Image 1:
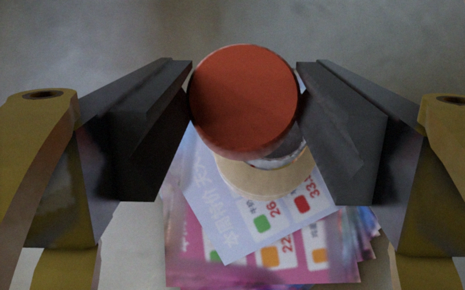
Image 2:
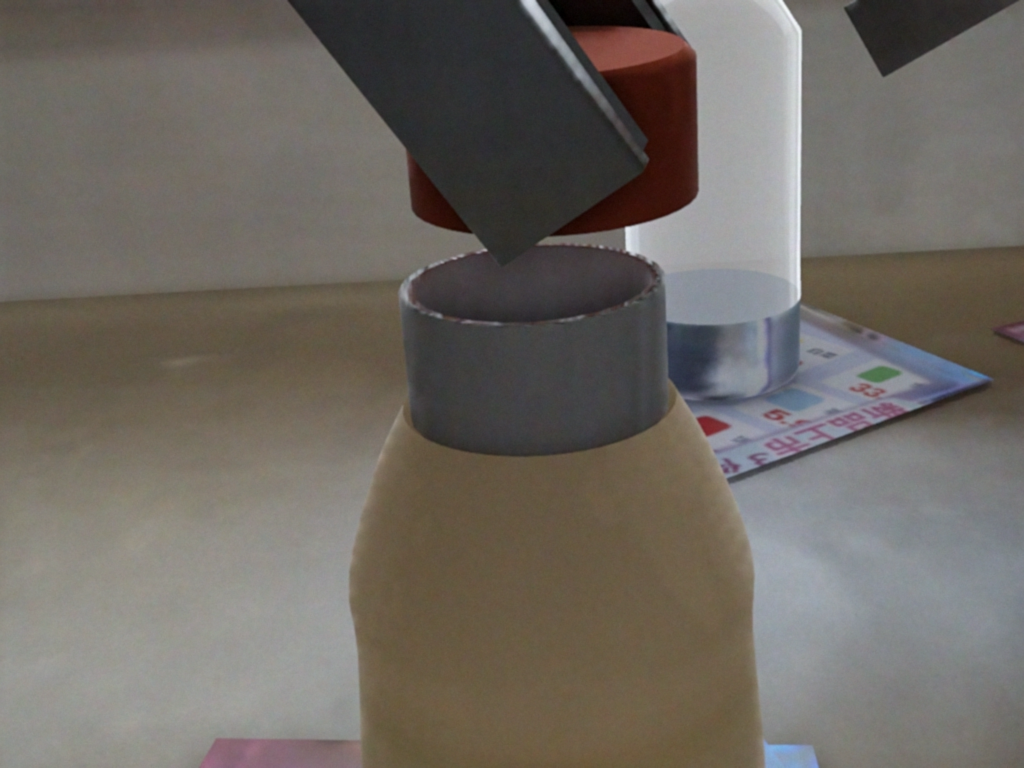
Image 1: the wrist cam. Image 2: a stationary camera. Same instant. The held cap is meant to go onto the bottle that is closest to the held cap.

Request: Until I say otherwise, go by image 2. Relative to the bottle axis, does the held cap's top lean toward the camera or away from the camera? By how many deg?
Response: 0 deg
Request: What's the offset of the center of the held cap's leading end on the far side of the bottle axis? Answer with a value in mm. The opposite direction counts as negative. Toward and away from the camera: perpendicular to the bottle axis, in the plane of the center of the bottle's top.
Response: 11.3
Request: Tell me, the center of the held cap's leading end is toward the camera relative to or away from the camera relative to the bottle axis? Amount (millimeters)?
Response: 11.3 mm away
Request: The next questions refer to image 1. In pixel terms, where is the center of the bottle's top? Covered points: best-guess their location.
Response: (271, 121)
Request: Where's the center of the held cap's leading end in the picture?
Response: (243, 111)
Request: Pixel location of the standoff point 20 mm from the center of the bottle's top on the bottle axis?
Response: (275, 107)
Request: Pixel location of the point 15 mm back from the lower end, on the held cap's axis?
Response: (243, 99)
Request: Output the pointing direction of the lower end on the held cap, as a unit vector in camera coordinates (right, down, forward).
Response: [0.03, 0.20, 0.98]
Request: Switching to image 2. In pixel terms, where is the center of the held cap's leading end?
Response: (554, 194)
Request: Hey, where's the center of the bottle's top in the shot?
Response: (531, 281)
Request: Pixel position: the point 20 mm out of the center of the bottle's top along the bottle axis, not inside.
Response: (521, 134)
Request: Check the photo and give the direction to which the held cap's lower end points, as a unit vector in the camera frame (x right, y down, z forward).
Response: [0.06, 0.92, 0.38]
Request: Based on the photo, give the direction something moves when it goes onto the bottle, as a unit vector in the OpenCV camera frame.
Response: [0.07, 0.92, 0.38]
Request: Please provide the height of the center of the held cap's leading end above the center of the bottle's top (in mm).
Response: 8.8
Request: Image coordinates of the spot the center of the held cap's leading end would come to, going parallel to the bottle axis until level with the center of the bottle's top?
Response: (557, 254)
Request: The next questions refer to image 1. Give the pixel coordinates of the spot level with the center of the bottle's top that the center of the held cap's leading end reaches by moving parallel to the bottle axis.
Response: (243, 117)
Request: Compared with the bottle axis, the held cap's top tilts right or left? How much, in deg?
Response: 0 deg
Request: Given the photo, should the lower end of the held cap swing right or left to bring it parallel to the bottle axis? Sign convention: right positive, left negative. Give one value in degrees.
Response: 0
